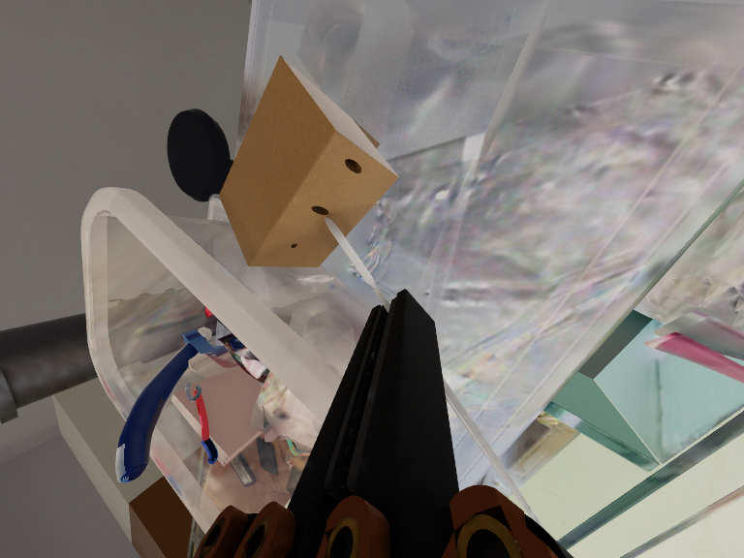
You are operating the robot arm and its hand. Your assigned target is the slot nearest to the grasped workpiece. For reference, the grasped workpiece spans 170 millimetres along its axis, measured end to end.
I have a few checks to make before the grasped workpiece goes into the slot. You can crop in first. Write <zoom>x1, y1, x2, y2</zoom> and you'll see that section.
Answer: <zoom>280, 190, 380, 290</zoom>
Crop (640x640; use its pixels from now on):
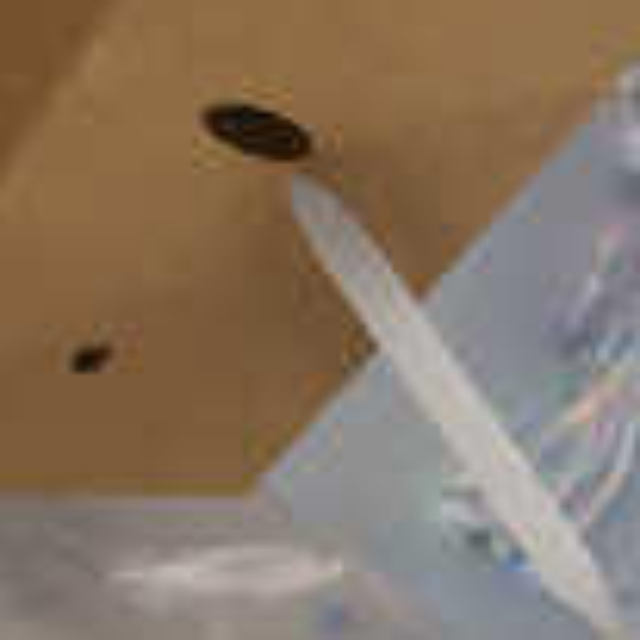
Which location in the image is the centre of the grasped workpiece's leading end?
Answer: (298, 178)
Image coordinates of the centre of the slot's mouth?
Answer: (260, 133)
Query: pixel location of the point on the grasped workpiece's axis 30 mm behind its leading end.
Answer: (559, 555)
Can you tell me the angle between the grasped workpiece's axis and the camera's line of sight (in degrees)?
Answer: 71°
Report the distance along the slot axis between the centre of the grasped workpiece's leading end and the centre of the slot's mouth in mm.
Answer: 0 mm
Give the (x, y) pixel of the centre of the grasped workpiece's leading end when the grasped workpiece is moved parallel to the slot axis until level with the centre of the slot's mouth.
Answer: (296, 174)
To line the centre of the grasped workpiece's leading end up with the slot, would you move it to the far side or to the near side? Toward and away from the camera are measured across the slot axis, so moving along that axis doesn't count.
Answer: Near side
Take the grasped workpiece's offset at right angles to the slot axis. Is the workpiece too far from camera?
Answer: Yes
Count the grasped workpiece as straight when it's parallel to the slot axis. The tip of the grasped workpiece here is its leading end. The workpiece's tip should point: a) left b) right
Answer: b
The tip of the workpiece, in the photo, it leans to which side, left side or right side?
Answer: left
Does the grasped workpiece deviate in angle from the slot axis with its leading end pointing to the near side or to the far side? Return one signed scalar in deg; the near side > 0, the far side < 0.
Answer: 17
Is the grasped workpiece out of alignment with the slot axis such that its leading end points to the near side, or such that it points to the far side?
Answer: Near side
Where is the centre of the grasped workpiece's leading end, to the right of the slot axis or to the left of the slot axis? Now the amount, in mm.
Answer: Right, 1 mm
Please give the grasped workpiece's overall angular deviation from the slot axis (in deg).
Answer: 18°
